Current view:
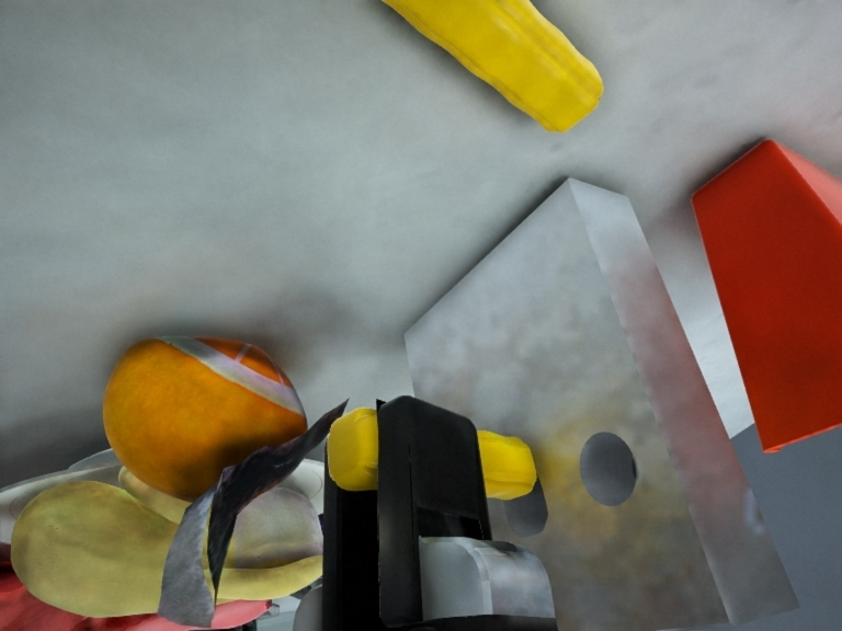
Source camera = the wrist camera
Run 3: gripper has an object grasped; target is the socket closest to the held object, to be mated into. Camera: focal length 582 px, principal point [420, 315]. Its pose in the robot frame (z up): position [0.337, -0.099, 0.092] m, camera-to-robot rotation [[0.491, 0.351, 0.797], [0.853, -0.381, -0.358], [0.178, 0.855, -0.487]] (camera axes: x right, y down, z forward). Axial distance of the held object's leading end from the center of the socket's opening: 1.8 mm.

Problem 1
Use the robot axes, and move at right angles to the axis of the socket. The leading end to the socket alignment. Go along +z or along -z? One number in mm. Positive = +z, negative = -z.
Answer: 7.0

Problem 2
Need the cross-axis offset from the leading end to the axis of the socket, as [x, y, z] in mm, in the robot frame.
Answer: [1.3, -2.2, 7.0]

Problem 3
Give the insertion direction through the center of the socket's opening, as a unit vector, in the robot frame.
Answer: [0.87, 0.50, 0.00]

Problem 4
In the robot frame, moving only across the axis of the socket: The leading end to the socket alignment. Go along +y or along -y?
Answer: -y

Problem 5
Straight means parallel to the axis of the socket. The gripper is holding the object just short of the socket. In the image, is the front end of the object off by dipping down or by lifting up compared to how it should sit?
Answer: down

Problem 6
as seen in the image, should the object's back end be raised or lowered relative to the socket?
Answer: it should be lowered.

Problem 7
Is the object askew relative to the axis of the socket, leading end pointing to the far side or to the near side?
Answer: Far side

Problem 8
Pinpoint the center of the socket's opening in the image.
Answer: [523, 501]

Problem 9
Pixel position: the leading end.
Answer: [516, 469]

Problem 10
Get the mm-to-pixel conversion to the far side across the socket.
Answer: 2.8

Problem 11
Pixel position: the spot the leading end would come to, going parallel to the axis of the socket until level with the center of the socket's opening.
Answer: [522, 468]
